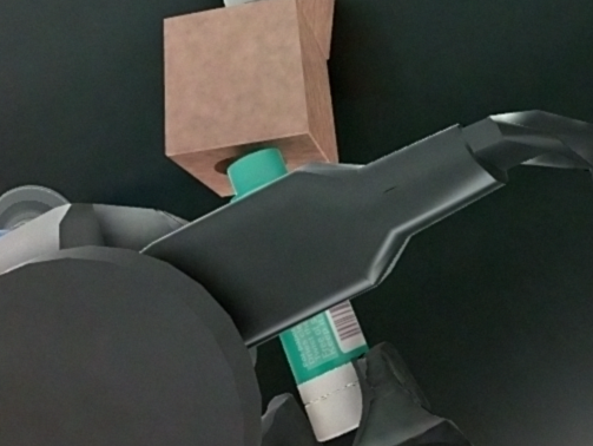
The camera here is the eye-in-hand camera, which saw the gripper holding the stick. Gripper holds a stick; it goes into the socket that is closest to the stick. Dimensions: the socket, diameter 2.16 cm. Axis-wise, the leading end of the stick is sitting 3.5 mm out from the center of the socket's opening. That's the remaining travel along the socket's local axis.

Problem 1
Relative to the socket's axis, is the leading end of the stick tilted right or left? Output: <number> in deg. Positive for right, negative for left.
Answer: -17

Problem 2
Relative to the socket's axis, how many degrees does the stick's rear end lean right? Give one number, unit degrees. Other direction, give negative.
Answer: 17

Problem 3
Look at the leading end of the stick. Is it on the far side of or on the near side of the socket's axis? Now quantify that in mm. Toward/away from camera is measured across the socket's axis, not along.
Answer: 15.2 mm to the near side

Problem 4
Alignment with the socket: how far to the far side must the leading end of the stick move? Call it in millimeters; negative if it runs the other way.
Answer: 15.2
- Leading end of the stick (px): (253, 161)
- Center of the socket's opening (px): (250, 165)
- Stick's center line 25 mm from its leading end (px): (287, 248)
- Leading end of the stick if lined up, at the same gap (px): (251, 177)
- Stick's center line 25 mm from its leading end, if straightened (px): (259, 255)
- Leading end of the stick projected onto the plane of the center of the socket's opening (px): (252, 148)
